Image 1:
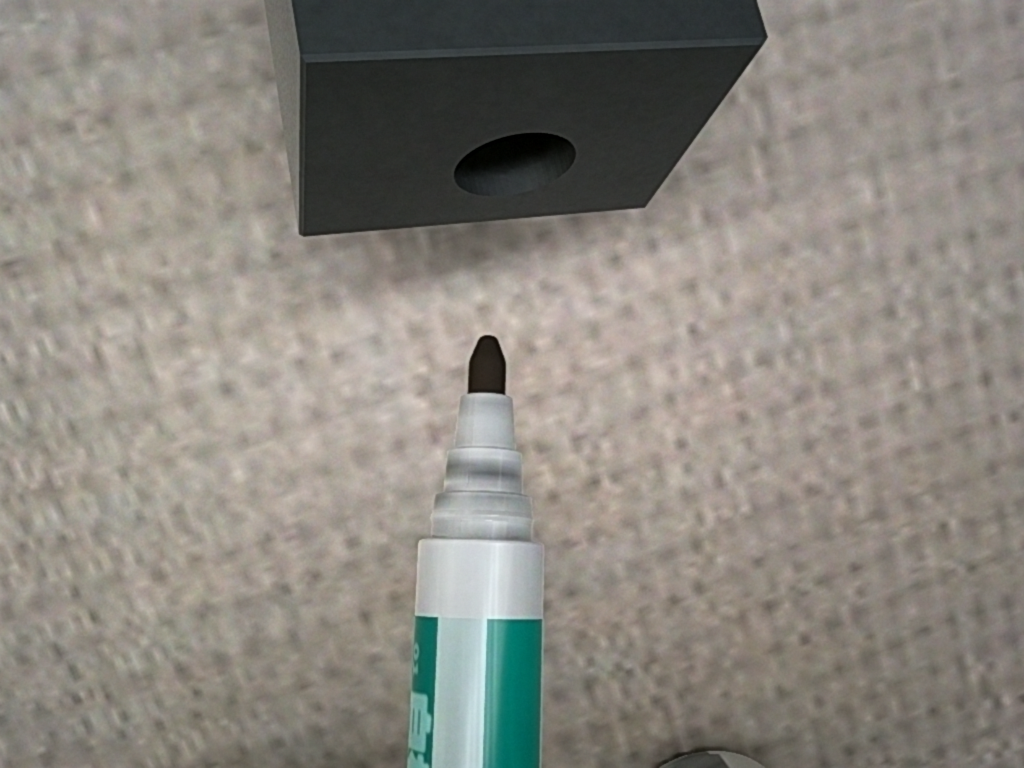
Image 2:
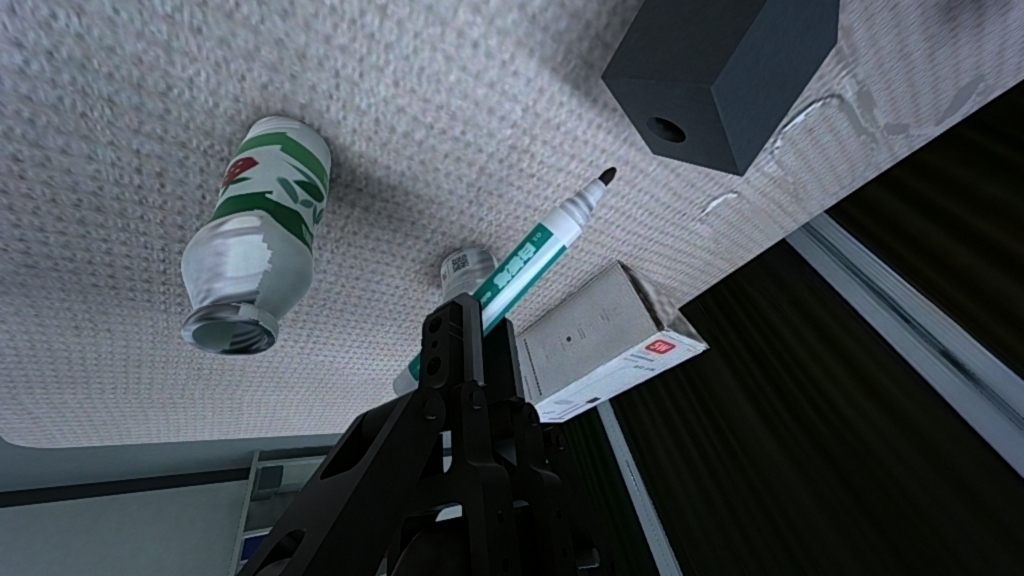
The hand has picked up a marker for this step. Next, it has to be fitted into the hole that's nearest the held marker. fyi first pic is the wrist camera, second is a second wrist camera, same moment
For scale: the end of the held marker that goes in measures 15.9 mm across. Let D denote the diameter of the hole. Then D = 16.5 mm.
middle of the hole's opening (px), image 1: x=515, y=166
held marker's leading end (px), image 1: x=488, y=336
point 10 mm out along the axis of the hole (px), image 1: x=529, y=234
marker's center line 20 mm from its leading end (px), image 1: x=483, y=488
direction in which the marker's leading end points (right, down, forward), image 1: [0.03, -0.98, 0.21]
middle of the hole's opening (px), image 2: x=665, y=130
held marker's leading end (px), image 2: x=615, y=168
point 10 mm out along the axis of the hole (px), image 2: x=650, y=154
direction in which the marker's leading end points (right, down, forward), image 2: [0.68, -0.73, -0.11]
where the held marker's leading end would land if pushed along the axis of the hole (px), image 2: x=646, y=118
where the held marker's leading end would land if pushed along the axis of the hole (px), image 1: x=459, y=191

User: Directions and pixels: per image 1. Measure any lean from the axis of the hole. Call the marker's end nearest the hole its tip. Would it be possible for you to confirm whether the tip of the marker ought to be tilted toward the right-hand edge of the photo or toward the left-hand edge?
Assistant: It ought to be tilted toward the left-hand edge.

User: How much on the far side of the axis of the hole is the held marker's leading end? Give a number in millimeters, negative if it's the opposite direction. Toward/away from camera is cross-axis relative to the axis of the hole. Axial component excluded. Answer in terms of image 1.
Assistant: 4.0

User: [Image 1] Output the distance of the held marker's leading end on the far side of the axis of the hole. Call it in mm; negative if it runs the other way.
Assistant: 4.0

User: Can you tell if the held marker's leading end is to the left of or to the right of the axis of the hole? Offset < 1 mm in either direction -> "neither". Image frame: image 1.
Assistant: left

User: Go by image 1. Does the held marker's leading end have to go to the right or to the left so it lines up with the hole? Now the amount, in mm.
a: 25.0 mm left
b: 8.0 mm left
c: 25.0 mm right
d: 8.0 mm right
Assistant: d

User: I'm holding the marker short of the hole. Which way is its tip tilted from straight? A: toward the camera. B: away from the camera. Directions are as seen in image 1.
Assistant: A

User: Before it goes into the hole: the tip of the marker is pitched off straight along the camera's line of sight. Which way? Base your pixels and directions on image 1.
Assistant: Toward the lens

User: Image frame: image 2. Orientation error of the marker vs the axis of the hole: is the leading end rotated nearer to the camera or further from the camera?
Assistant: further

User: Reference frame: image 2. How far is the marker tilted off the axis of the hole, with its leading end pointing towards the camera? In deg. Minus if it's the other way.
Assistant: -6.0

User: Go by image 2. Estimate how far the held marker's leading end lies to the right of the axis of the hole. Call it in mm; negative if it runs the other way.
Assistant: -8.8

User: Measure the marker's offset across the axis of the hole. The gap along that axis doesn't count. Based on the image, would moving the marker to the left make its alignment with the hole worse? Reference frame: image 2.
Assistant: Yes
